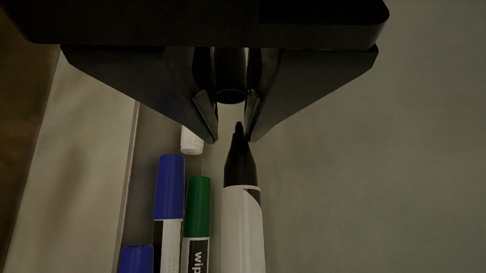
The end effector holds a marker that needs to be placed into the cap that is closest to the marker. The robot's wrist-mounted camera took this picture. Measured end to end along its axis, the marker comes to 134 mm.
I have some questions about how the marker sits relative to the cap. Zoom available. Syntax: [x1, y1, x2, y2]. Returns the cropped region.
[160, 60, 290, 190]
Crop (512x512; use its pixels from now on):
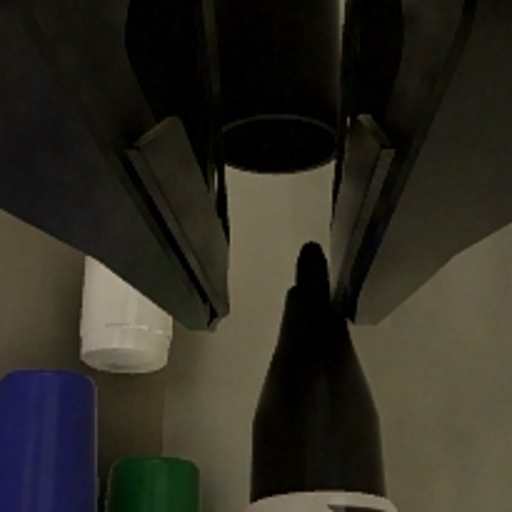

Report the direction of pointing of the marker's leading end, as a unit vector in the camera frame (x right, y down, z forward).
[-0.03, -0.91, 0.42]

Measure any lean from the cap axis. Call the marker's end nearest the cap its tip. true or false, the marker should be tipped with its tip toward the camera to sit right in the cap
true

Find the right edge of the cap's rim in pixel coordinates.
[336, 145]

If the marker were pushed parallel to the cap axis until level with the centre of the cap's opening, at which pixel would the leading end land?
[309, 156]

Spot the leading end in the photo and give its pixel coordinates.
[311, 240]

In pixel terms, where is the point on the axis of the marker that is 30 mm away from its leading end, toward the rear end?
[318, 470]

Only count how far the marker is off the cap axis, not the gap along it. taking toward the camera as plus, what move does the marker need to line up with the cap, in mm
+3 mm

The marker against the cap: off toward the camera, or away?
away

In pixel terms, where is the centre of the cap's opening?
[276, 145]

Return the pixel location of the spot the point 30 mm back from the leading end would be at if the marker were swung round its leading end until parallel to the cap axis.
[315, 476]
